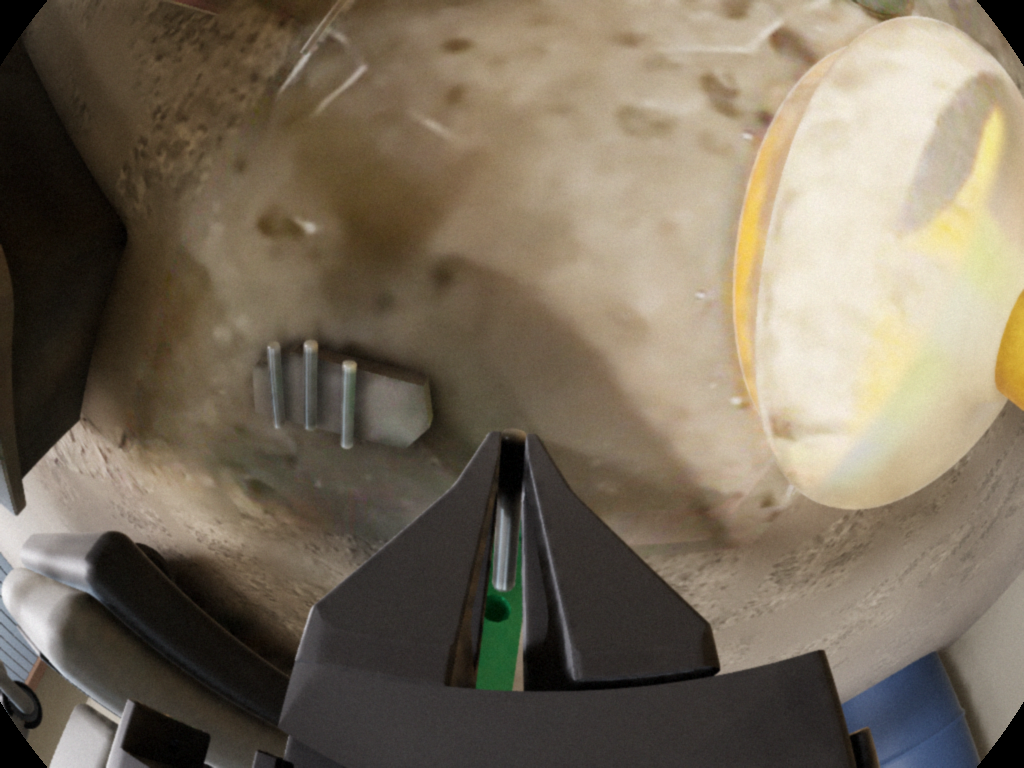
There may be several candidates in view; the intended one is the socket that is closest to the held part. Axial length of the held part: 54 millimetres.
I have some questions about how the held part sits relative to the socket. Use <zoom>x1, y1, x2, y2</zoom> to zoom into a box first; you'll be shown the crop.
<zoom>440, 490, 600, 650</zoom>
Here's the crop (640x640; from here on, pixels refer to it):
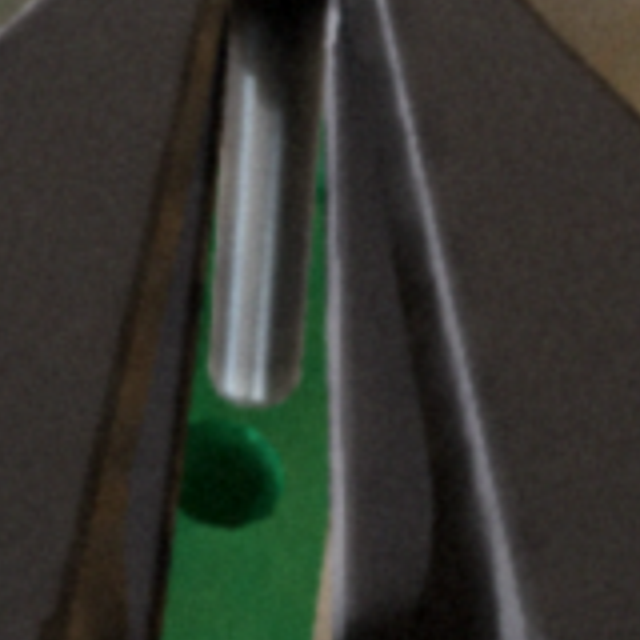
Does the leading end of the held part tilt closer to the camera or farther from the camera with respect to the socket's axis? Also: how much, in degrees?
closer, 16°
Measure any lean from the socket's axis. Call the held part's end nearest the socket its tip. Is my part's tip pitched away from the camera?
No.
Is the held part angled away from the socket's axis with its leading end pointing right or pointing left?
right
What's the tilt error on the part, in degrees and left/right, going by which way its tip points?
15° right
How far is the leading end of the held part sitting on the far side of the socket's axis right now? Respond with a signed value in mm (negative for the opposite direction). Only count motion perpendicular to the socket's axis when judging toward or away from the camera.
-0.3
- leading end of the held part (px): (253, 389)
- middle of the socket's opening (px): (221, 472)
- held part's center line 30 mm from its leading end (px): (275, 71)
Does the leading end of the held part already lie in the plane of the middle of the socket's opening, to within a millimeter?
no
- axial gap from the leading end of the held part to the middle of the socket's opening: 15.2 mm
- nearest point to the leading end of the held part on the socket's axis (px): (260, 388)
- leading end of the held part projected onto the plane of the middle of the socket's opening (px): (215, 473)
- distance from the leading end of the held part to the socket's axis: 0.6 mm
